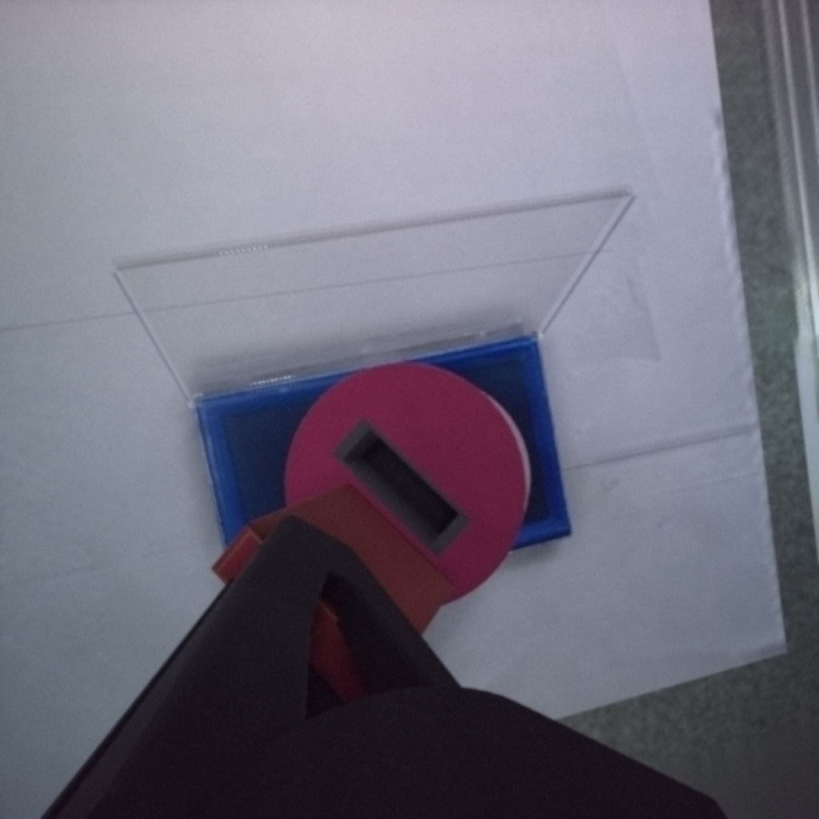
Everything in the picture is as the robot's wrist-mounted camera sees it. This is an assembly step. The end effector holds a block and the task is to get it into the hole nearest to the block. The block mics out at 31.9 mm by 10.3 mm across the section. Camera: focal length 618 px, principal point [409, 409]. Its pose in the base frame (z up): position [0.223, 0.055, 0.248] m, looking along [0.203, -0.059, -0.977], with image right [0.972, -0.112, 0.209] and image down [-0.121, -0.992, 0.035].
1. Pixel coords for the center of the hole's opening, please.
[399, 485]
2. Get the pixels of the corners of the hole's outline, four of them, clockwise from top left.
[369, 428], [459, 514], [430, 544], [343, 458]
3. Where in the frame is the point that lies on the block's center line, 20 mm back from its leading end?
[353, 575]
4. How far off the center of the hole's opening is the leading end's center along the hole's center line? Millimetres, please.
Hard to tell from nearly end-on: about 25 to 42 mm. A look from the side would help.
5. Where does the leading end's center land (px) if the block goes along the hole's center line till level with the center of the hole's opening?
[413, 529]
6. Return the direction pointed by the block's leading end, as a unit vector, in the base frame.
[0.47, -0.05, -0.88]
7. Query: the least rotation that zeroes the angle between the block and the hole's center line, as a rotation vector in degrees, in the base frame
[-4, 4, -2]
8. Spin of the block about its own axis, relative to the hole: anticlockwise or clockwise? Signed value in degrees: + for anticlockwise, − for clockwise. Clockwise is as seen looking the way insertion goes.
0.4
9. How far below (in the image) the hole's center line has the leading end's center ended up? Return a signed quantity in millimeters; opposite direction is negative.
11.3
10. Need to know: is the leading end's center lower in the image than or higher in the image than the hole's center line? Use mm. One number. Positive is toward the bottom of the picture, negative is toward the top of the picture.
11.3
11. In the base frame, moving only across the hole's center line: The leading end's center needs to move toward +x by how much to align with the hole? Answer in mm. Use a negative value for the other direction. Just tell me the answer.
-2.0
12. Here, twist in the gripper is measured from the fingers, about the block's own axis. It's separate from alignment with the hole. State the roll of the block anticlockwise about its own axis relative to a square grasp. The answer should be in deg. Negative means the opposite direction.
1.1
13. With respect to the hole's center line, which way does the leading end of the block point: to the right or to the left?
right
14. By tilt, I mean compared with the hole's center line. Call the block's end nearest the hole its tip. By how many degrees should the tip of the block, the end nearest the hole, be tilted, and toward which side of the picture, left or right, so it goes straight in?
3.7° to the left
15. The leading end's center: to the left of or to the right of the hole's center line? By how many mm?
3.8 mm right
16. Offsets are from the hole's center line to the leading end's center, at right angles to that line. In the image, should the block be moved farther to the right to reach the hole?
No
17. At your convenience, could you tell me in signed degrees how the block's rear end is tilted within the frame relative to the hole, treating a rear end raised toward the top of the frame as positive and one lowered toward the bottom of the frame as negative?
-4.5°
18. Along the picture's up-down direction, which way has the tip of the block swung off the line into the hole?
Upward
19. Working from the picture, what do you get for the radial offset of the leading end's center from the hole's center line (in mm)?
11.9
